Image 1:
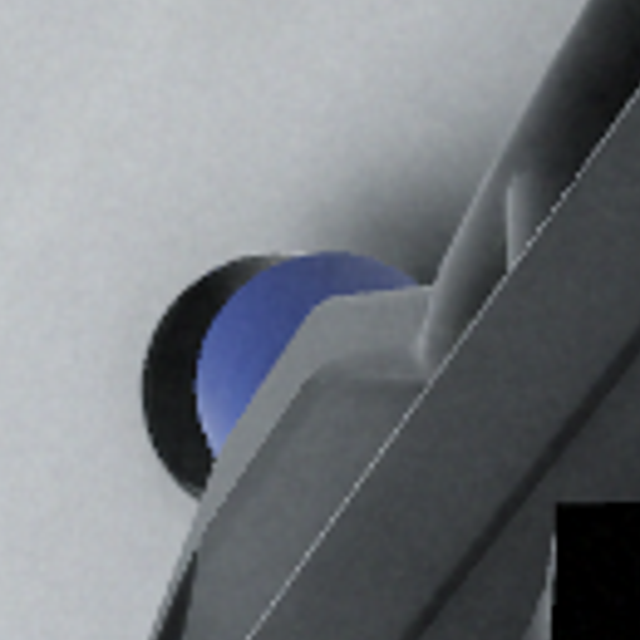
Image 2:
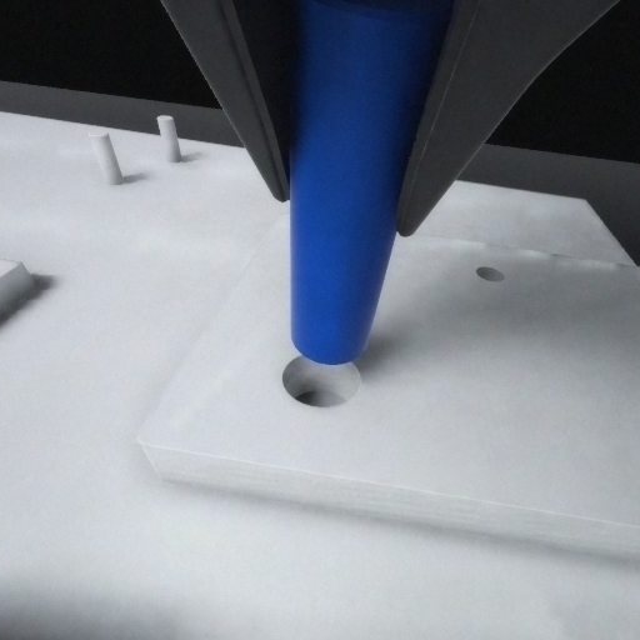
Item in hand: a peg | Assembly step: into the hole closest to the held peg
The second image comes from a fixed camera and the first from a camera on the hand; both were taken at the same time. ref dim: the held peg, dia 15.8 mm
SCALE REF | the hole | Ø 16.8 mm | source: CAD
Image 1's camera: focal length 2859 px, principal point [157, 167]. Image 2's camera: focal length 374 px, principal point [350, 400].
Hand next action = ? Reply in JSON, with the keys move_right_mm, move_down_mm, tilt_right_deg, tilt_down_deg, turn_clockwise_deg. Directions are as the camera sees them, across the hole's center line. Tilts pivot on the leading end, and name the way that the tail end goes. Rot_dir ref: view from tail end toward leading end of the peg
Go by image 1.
{"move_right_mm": -1.4, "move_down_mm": 1.4, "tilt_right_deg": -1, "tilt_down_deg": -10, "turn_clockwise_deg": 0}
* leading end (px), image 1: [327, 380]
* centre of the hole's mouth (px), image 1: [278, 389]
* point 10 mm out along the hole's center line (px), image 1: [302, 403]
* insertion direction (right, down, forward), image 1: [-0.10, -0.01, 0.99]
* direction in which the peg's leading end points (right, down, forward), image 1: [-0.11, -0.18, 0.98]
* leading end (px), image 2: [329, 335]
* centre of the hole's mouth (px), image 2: [321, 377]
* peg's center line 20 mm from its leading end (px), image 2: [340, 251]
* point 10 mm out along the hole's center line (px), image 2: [323, 342]
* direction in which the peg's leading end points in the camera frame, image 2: [-0.13, 0.53, 0.84]
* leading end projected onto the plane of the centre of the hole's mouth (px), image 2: [327, 372]
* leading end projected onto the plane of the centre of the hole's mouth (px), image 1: [300, 367]
